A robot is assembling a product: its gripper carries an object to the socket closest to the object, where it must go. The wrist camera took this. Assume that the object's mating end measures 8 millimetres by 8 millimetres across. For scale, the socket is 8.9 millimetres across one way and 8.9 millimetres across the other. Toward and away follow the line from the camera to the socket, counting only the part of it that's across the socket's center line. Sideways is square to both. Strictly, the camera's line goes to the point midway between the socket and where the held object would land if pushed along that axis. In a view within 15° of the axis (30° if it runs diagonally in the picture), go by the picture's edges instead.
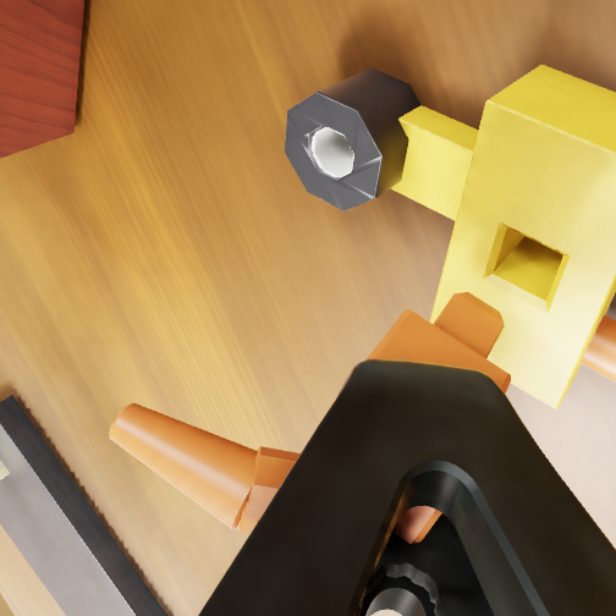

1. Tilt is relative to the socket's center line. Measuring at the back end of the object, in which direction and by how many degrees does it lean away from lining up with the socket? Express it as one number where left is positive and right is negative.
-5.0°
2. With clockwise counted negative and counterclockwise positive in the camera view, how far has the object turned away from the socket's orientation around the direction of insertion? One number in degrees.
-9.9°
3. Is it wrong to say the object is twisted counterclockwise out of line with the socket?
Yes
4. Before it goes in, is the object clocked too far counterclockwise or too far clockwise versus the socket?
clockwise
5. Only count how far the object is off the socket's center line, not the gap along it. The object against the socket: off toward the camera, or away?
away
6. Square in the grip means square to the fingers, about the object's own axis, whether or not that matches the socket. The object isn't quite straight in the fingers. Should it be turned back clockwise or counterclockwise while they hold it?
It should be turned back counterclockwise, 7.8 degrees.
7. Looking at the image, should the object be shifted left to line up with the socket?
No
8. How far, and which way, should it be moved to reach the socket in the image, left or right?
1.1 mm right
